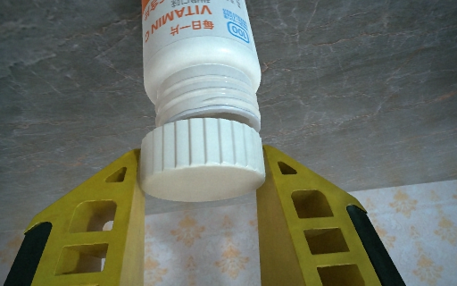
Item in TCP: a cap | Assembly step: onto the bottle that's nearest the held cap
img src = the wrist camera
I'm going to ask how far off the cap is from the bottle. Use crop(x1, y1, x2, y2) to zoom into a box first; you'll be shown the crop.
crop(60, 30, 260, 230)
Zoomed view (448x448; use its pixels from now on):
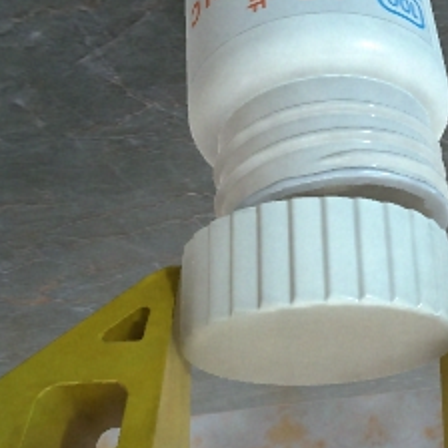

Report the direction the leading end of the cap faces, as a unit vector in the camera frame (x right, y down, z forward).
[-0.08, -0.91, 0.41]

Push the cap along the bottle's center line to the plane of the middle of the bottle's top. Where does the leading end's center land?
[317, 246]

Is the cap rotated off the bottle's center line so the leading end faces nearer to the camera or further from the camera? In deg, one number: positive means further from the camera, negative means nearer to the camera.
0

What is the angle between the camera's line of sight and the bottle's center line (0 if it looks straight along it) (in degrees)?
64°

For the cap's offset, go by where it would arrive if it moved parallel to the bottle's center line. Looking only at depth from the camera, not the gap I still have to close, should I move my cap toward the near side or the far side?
Toward the near side.

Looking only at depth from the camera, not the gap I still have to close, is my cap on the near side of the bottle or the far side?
It's on the far side.

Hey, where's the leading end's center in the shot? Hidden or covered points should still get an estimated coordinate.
[319, 261]

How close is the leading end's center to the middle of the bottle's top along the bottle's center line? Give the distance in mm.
2.5 mm

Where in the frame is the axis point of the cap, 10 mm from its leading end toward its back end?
[322, 321]

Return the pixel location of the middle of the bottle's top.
[337, 236]

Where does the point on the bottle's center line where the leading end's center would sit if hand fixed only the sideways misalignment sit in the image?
[339, 251]

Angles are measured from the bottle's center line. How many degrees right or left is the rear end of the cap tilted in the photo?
4° left.

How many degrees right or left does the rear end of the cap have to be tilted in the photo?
4° right.
